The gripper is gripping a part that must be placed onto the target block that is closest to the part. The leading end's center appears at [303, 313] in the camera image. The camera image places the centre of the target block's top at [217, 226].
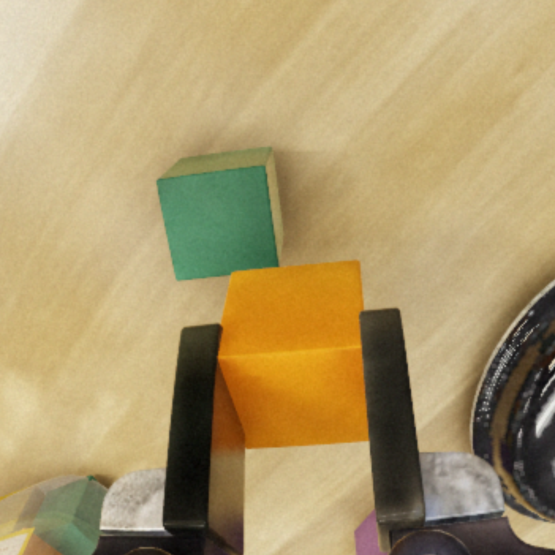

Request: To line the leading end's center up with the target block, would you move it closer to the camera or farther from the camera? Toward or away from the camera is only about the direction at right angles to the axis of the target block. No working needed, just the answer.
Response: closer

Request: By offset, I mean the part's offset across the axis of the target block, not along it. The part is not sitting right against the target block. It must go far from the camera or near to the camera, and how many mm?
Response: Near to the camera, by 10.0 mm.

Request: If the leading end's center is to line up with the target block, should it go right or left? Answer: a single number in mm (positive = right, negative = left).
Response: -22.7

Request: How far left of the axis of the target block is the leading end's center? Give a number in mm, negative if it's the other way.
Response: -22.7

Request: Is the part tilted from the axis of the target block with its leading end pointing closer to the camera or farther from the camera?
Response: closer
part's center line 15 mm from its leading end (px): [301, 363]
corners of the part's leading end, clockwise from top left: [230, 270], [359, 258], [368, 352], [255, 361]
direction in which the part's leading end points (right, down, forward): [-0.01, -0.64, 0.77]
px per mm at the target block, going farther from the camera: 4.1
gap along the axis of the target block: 15.0 mm
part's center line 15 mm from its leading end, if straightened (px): [302, 349]
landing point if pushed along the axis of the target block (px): [304, 285]
